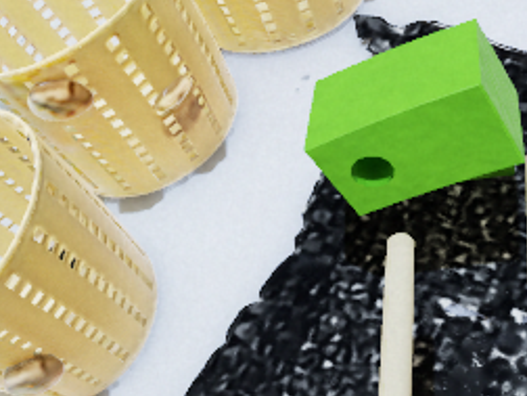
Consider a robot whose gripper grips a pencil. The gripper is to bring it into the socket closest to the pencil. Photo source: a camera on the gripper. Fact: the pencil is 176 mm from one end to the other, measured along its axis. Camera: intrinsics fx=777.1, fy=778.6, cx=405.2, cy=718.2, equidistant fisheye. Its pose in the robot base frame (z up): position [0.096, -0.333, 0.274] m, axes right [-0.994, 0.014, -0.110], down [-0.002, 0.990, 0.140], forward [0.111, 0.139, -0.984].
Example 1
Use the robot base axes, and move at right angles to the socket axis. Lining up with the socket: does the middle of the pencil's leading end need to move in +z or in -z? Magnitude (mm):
+z, 1.1 mm
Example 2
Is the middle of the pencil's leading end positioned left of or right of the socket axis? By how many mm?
right, 9.0 mm
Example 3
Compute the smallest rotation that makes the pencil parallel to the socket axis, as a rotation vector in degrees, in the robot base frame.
[-1, 0, 0]
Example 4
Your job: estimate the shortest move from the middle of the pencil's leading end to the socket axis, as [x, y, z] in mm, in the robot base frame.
[8.9, -0.4, 1.1]
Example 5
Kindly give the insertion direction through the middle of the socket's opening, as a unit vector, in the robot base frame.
[0.00, -0.95, -0.30]
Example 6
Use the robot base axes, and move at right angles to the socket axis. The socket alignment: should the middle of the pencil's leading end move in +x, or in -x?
+x
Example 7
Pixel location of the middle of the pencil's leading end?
(401, 239)
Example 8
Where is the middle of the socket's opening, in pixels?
(372, 172)
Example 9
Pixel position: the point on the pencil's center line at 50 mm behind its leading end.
(395, 383)
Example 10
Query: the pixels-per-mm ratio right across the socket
3.4
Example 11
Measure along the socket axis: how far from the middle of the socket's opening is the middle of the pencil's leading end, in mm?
29.6 mm
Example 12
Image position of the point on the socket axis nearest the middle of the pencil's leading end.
(367, 238)
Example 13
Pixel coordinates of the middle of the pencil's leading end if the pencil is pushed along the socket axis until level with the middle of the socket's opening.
(403, 172)
